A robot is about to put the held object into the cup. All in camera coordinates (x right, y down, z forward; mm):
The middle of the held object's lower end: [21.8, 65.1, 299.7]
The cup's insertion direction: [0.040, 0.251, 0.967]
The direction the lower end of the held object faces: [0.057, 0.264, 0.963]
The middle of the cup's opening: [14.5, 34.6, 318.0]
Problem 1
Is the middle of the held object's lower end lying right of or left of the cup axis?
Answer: right

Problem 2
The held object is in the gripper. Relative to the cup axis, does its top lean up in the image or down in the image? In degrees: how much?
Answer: 1° up

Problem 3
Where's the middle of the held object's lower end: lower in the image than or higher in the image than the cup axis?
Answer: lower

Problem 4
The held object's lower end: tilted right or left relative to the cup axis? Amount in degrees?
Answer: 1° right
